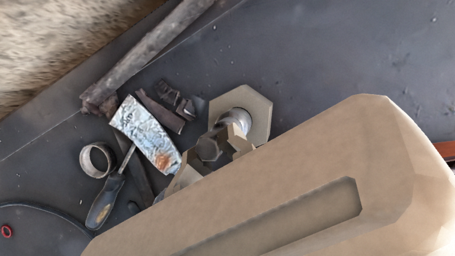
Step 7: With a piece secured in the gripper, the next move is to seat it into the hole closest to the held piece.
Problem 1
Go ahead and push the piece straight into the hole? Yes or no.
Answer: Yes. It's lined up and straight, so push it straight in.
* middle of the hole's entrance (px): (237, 121)
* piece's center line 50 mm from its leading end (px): (227, 131)
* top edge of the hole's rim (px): (237, 106)
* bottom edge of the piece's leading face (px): (237, 136)
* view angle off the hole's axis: 15 degrees
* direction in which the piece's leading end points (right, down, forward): [0.22, -0.19, 0.96]
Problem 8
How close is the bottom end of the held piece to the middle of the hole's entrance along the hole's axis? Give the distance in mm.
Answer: Hard to tell at this size: about 0 to 29 mm. A closer look would help.
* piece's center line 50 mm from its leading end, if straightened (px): (226, 131)
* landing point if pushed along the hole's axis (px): (237, 121)
